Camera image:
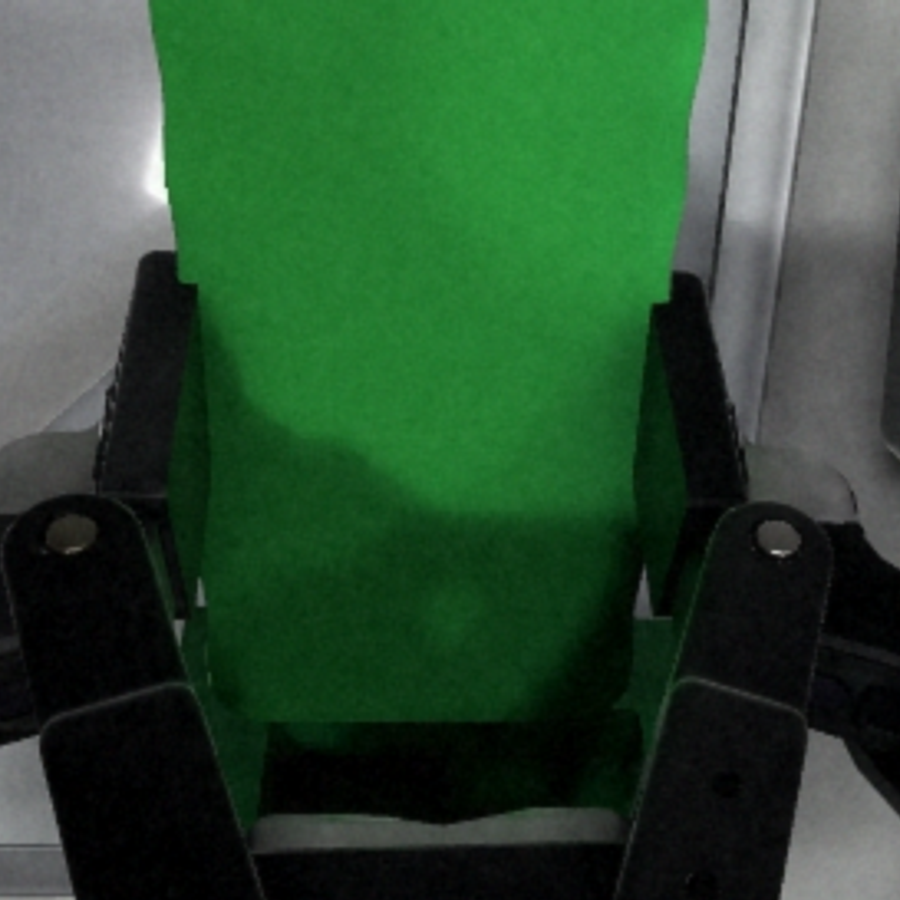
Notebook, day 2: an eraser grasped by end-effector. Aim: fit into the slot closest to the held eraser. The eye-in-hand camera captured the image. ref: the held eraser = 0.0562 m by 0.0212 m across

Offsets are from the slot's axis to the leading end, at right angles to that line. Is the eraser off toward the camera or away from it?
away

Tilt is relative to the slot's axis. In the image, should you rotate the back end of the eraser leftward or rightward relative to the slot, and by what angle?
Rightward, 3°

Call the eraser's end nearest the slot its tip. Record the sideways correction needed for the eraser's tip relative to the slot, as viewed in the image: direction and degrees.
Left, 3°

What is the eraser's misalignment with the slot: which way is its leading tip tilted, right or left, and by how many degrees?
Right, 3 degrees

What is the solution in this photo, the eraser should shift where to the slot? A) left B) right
B

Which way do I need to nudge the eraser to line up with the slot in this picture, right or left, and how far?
Right, 6.1 mm

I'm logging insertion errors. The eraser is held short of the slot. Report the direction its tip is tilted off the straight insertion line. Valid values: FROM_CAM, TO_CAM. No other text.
TO_CAM

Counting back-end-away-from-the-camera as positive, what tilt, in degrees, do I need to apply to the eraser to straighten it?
-22 degrees

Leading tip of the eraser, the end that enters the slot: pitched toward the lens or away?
Toward the lens
